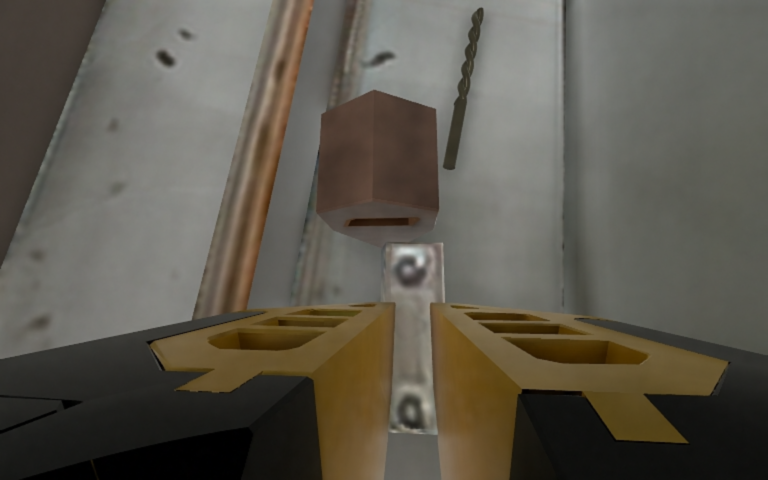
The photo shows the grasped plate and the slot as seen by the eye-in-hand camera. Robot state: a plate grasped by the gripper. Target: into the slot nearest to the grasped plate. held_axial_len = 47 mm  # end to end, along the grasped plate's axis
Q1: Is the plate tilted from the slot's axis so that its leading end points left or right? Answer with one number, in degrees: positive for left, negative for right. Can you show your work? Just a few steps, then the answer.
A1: Leading end at (411, 242)
30 mm back along its center line: (412, 361)
If it were straight, that would be at (412, 361)
The difference has a component of 0.4 px left
At about 4.05 px/mm, that's 0.4 / 4.05 = 0.1 mm
Its tail end leans asin(0.1 / 30) = 0° that way
So: 0
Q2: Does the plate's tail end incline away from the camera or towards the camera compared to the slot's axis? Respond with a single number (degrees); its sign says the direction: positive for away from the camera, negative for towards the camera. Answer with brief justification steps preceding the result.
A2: If it were straight, the plate would be seen about 78° from end-on
It's seen about 77° from end-on
Its tail end leans 78 - 77 = 1° towards the camera, so its leading end points away from the camera
So: -1
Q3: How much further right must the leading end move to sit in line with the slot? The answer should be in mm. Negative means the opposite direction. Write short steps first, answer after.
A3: Leading end at (411, 242), slot at (380, 222)
Gap along the axis ≈ 5.0 mm
Pushed straight in, it lands at (411, 224)
Its miss has a component of 31.0 px right
Scale that way ≈ 3.74 px/mm
Offset = 31.0 / 3.74 = 8.3 mm
So: -8.3
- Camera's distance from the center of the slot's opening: 8.7 cm
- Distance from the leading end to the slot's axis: 8.7 mm
